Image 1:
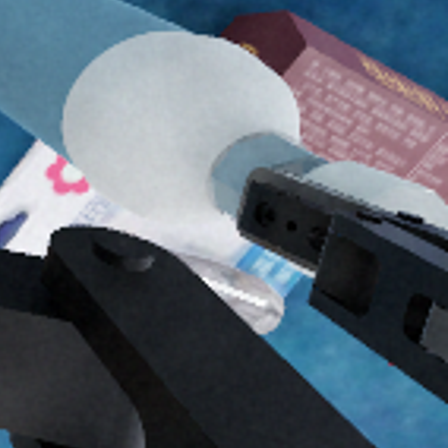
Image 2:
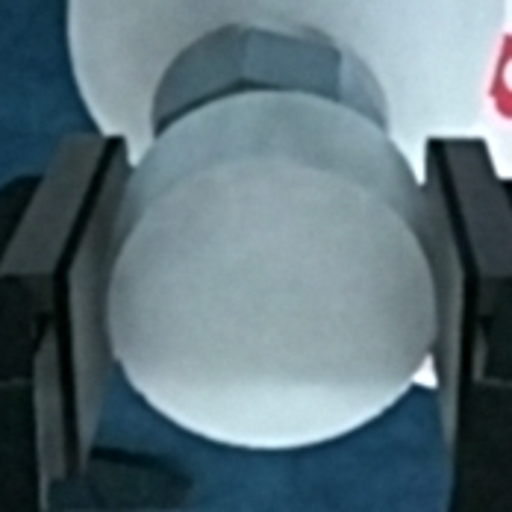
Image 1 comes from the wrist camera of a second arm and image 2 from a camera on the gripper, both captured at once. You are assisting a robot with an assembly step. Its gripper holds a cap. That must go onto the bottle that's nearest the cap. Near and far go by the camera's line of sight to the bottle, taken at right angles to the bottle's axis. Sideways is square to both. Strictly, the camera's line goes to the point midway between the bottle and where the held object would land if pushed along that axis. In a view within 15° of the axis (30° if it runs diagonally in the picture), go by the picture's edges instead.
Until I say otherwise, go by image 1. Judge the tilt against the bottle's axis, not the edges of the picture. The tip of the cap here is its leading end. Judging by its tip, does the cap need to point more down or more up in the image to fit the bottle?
up

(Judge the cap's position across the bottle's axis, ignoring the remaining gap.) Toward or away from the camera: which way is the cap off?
Away from the camera
